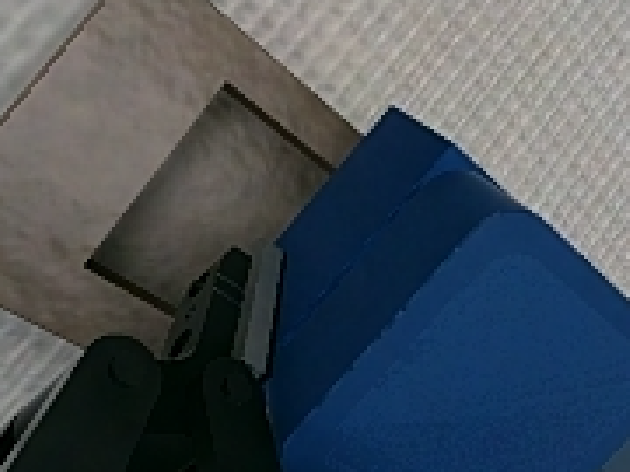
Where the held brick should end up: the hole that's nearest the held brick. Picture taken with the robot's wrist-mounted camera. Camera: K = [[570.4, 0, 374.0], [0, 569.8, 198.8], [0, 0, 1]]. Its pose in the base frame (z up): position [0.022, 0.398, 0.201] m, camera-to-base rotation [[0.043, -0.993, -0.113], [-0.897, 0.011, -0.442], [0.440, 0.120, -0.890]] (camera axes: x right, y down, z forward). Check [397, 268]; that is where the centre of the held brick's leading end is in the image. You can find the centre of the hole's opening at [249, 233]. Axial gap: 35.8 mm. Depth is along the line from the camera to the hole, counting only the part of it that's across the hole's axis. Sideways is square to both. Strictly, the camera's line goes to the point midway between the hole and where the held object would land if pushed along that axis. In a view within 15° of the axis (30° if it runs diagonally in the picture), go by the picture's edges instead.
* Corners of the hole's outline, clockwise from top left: [226, 80], [382, 206], [270, 372], [82, 266]
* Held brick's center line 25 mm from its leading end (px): [431, 316]
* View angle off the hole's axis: 17 degrees
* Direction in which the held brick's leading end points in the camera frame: [-0.28, -0.33, 0.90]
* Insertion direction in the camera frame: [-0.44, -0.12, 0.89]
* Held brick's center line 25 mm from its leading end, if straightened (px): [449, 293]
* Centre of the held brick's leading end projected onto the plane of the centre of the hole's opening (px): [344, 243]
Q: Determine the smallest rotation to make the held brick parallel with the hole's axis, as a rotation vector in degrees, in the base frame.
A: [9, 13, 0]
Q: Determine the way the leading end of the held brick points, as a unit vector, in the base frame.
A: [0.22, -0.16, -0.96]
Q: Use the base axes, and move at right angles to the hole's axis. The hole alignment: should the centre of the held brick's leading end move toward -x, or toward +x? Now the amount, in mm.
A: +x, 4.4 mm
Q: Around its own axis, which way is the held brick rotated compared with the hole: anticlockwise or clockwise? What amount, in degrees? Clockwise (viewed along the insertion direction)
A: 0 degrees
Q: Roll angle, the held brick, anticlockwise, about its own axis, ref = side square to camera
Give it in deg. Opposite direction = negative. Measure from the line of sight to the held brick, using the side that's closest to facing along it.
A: 16
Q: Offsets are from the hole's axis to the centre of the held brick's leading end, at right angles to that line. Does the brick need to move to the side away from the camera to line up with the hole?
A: No
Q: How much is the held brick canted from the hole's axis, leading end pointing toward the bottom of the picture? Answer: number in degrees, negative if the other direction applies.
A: -15
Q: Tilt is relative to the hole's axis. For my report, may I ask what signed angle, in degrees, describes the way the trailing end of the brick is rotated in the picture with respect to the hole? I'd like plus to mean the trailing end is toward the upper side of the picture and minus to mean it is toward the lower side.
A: -15°
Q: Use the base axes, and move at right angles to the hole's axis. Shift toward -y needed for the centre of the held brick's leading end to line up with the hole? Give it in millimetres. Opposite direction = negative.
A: -31.2
